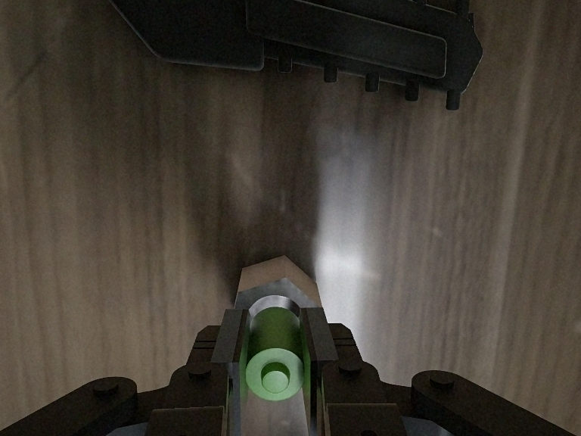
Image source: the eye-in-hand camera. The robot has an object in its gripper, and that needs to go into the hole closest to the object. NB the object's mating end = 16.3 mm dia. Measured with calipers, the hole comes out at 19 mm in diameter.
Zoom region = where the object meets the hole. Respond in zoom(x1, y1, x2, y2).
zoom(210, 250, 370, 410)
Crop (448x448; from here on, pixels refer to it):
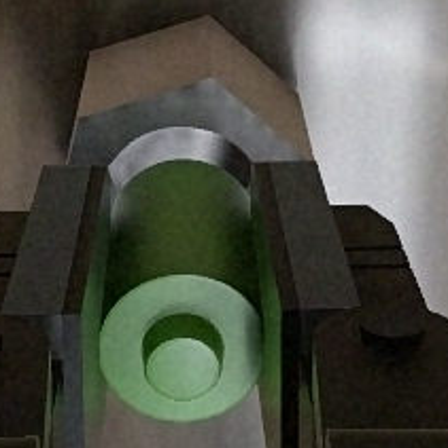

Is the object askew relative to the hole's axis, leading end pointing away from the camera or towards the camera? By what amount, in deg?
towards, 4.9°

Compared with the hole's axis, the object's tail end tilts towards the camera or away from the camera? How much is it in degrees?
away, 4.9°

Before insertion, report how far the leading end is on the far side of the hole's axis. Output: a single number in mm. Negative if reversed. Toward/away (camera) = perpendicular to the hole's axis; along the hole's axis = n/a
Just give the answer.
+0.4

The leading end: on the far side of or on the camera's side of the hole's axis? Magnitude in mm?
far side, 0.4 mm

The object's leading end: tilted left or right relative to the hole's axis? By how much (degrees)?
0.0°

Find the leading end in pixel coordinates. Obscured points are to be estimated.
(183, 223)

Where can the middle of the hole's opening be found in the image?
(181, 205)

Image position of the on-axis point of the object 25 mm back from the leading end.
(182, 352)

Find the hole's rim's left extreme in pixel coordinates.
(98, 205)

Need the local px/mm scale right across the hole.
8.8

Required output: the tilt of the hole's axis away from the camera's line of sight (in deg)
23.1°

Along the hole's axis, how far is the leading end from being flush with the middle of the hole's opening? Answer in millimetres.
3.9 mm

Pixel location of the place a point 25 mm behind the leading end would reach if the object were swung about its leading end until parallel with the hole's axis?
(182, 332)

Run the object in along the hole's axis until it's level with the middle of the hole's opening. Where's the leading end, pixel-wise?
(183, 209)
